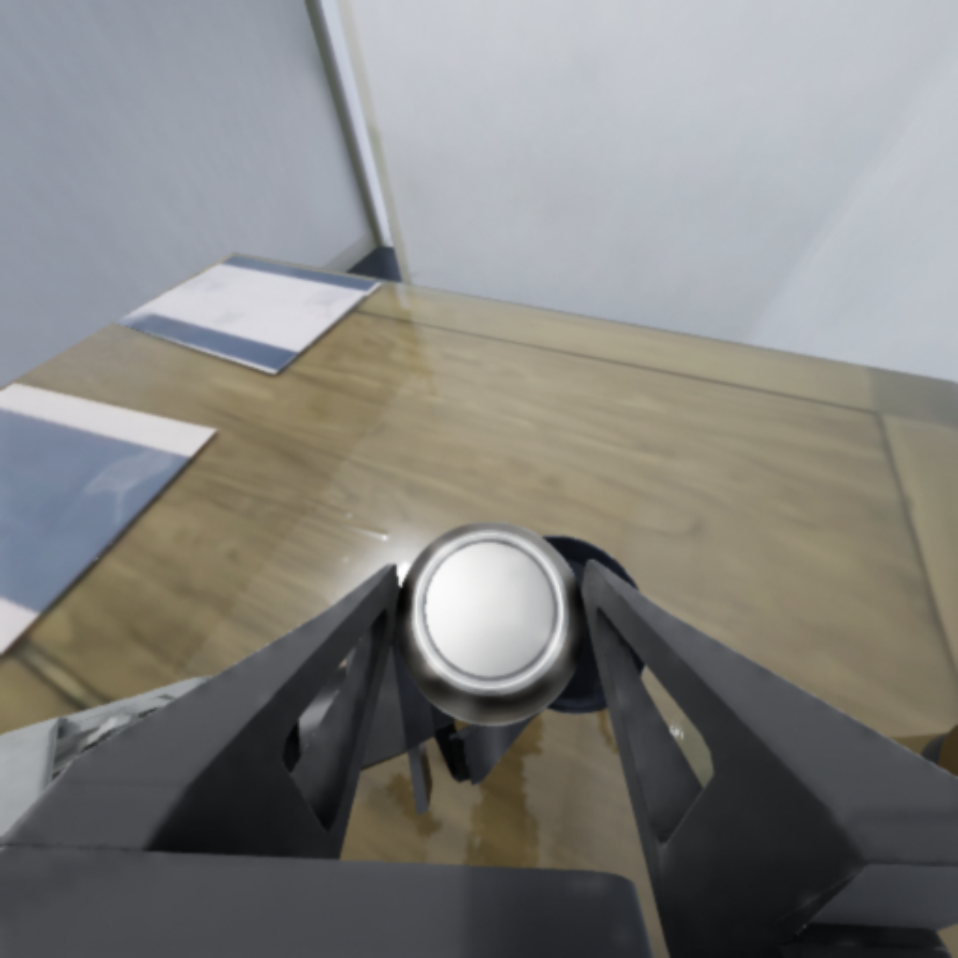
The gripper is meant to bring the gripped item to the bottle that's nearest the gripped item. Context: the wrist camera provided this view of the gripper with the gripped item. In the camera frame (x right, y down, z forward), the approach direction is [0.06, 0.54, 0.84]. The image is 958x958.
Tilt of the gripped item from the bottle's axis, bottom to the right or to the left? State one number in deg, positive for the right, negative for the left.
-1
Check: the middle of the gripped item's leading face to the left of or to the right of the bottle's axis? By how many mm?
26.1 mm left
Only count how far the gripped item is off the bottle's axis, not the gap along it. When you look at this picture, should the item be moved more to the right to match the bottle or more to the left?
right
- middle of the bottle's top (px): [563, 611]
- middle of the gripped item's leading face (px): [489, 610]
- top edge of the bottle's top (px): [552, 533]
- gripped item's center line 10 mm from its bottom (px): [489, 603]
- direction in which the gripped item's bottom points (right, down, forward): [0.04, 0.56, 0.83]
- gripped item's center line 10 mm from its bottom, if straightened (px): [488, 604]
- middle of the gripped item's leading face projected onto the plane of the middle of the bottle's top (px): [489, 612]
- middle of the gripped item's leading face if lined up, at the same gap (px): [564, 609]
